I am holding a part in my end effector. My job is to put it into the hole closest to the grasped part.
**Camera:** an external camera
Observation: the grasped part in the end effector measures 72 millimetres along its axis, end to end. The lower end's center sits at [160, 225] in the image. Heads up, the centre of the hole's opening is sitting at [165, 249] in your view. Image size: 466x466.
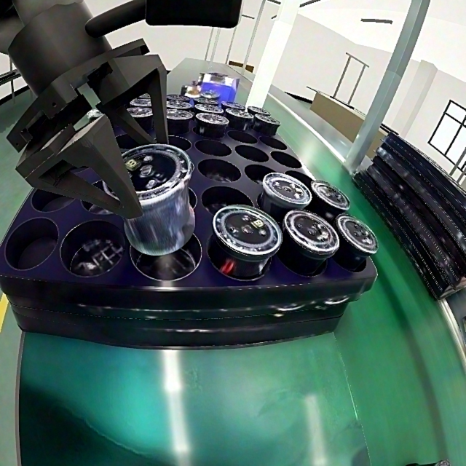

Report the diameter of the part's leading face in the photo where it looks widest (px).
69 px

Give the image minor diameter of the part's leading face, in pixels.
54 px

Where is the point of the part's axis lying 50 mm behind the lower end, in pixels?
[150, 189]

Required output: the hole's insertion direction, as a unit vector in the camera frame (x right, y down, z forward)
[-0.23, 0.68, 0.69]

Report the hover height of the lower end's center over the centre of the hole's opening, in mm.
17.8 mm

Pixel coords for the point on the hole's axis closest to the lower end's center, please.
[165, 237]

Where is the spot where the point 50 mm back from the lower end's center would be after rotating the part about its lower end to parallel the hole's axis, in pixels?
[161, 184]

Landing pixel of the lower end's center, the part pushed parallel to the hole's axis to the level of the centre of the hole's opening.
[160, 237]

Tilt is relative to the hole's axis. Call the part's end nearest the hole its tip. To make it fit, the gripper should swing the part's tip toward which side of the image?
Left

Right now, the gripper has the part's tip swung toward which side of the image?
Right

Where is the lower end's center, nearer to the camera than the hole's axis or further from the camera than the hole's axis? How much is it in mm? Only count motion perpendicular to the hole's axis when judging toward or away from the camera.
Further, 15.6 mm

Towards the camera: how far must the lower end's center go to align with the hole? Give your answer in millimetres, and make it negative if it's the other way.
15.6

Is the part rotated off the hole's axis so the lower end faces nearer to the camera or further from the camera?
Further

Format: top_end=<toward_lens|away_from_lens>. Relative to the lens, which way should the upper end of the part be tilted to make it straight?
top_end=away_from_lens
